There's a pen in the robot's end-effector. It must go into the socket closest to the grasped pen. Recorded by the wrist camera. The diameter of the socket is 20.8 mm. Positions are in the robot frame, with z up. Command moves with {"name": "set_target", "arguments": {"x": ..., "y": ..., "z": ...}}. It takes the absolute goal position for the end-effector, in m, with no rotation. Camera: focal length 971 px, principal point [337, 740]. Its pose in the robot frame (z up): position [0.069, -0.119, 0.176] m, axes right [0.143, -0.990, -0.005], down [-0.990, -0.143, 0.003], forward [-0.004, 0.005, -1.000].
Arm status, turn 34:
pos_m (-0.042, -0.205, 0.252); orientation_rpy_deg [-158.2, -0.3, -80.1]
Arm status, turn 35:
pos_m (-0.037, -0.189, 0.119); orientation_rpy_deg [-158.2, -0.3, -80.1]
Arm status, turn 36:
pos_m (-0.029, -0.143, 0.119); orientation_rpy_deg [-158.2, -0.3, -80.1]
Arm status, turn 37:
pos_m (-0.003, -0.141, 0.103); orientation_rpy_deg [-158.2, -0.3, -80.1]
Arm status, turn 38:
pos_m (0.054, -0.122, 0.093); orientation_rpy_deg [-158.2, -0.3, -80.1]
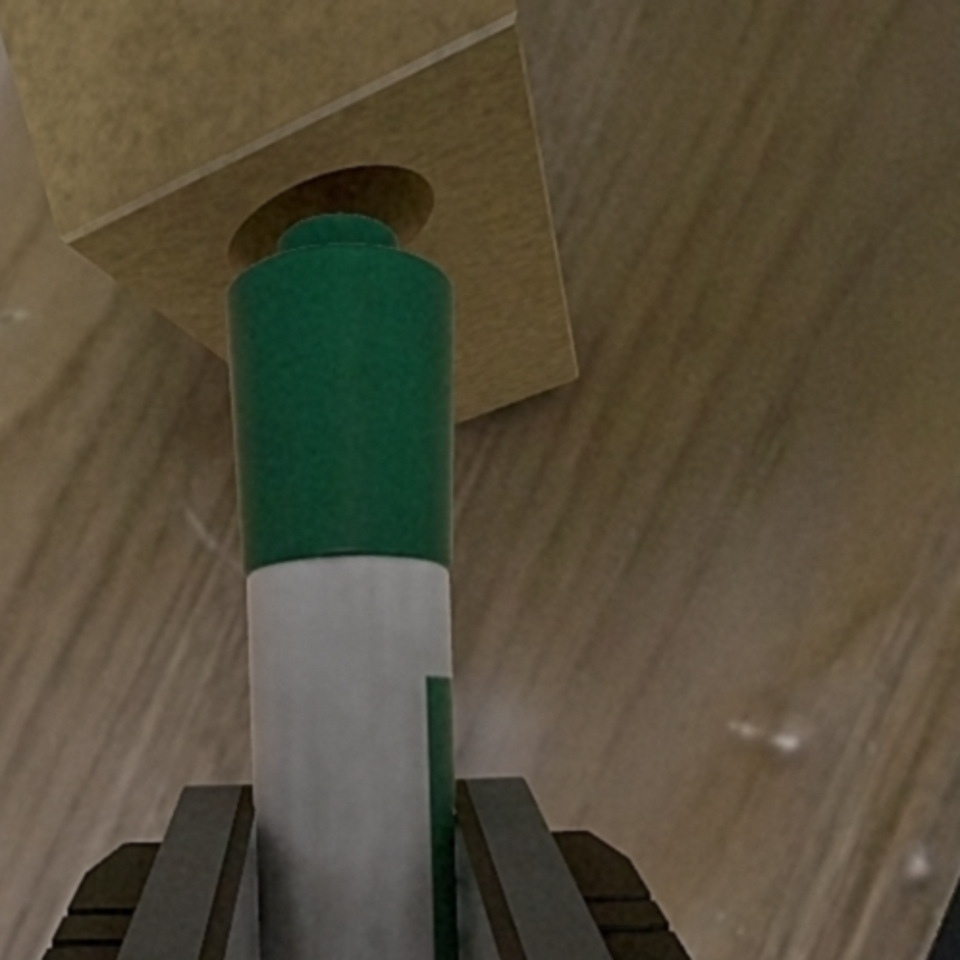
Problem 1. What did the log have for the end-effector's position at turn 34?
(-0.042, -0.205, 0.252)
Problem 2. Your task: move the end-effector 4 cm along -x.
{"name": "set_target", "arguments": {"x": 0.014, "y": -0.122, "z": 0.093}}
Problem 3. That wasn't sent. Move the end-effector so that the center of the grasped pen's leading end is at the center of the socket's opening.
{"name": "set_target", "arguments": {"x": 0.062, "y": -0.120, "z": 0.079}}
